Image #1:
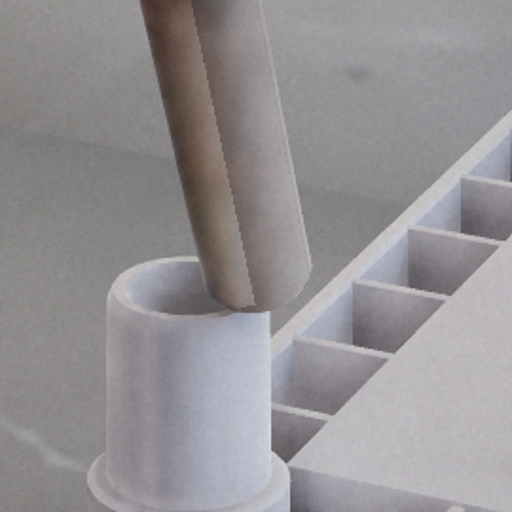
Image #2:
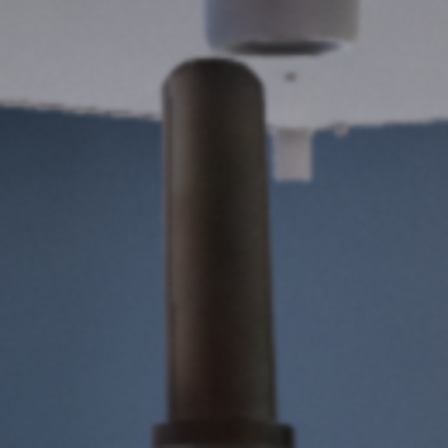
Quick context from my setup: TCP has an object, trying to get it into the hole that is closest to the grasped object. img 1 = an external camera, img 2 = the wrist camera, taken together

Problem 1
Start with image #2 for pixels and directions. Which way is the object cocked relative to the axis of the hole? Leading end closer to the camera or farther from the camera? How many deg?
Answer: Farther, 13°
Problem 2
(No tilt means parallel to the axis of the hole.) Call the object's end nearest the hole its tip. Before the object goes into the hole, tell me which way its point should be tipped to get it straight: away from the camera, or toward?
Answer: Toward
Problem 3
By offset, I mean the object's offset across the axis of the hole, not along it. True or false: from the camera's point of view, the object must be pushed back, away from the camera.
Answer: False
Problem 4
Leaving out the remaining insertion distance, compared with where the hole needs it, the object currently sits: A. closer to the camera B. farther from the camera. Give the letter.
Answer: B
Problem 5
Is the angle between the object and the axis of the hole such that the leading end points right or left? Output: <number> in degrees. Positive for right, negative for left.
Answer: 1
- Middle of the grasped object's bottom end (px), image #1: [259, 291]
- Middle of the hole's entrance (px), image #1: [188, 287]
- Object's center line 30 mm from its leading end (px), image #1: [215, 81]
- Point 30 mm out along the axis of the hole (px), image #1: [187, 62]
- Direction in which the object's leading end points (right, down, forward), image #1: [0.19, 0.84, 0.52]
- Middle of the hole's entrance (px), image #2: [282, 48]
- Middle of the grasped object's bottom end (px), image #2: [212, 70]
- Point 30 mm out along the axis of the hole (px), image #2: [285, 278]
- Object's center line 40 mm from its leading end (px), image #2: [210, 366]
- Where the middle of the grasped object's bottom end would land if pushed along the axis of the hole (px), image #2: [212, 54]
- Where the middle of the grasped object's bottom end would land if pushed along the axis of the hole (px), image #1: [259, 307]
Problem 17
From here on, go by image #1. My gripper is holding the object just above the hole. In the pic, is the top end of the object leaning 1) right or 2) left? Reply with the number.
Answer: 2
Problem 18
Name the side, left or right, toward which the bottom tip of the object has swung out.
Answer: right
